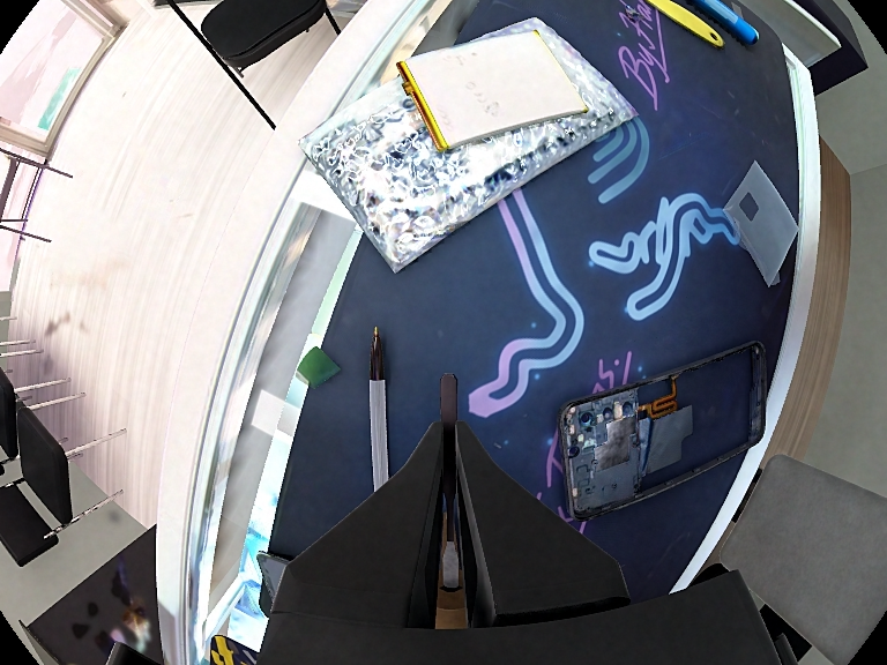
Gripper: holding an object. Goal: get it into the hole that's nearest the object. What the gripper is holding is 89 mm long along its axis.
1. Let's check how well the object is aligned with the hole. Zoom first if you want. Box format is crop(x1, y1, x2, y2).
crop(400, 500, 520, 620)
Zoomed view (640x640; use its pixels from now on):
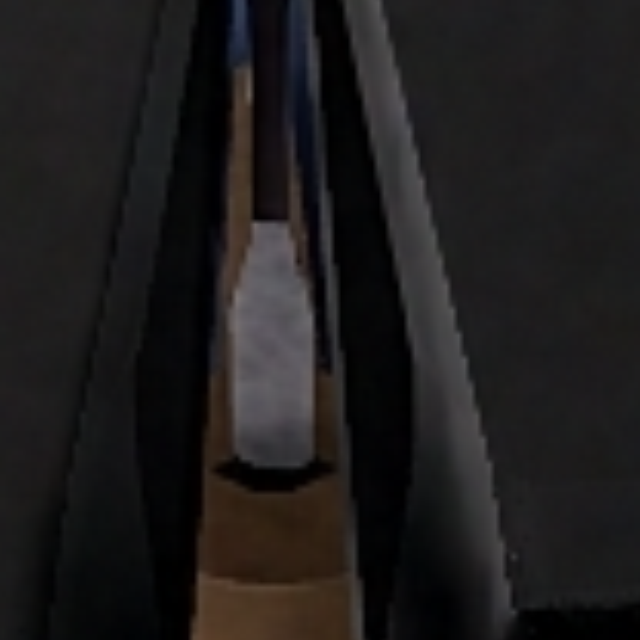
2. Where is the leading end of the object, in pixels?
(272, 466)
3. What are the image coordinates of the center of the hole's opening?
(273, 469)
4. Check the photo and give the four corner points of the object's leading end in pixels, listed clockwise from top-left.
(234, 460), (312, 469), (311, 472), (233, 463)
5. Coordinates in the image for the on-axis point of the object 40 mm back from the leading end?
(270, 46)
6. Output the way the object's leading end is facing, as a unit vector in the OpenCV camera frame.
[0.01, 1.00, 0.06]
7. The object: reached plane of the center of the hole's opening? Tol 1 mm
Yes
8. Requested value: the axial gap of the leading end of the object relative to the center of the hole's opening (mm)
0.1 mm
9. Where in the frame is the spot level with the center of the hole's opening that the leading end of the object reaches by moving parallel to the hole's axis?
(272, 467)
